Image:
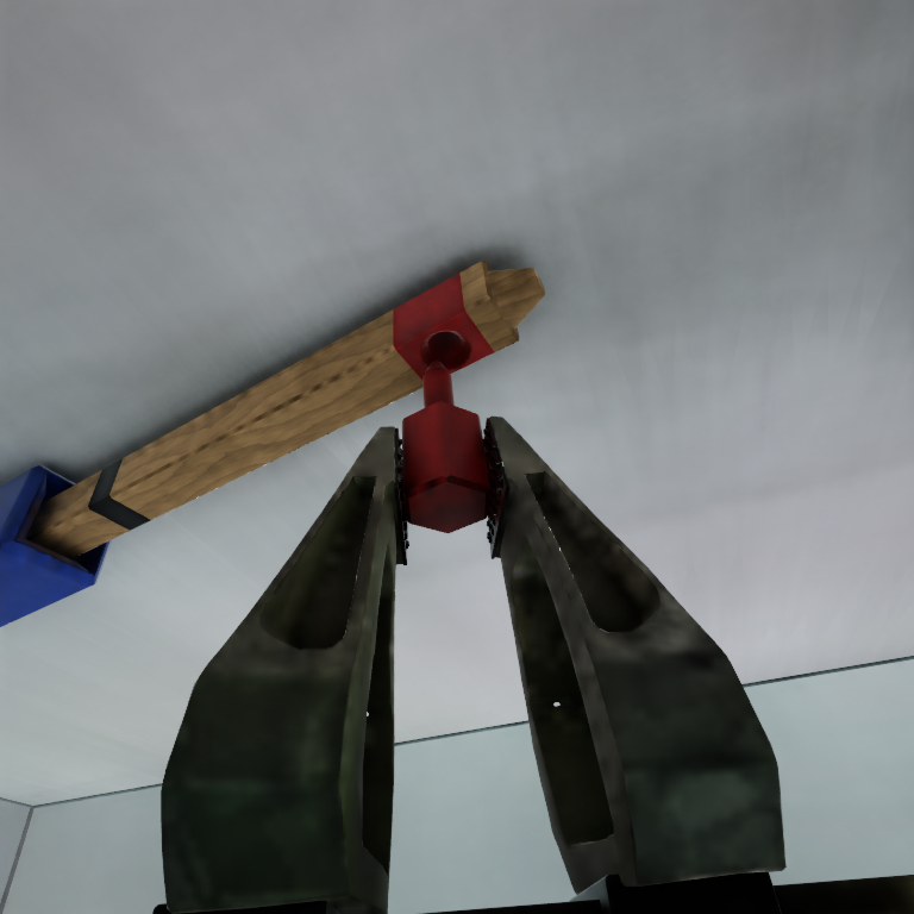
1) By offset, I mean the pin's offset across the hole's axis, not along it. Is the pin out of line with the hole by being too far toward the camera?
No
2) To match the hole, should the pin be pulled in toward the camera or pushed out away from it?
Pulled in
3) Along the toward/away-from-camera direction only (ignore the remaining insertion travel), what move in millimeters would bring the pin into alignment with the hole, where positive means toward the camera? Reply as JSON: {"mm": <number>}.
{"mm": 2.2}
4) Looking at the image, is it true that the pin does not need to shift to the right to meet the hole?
No
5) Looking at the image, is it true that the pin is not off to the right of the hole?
Yes
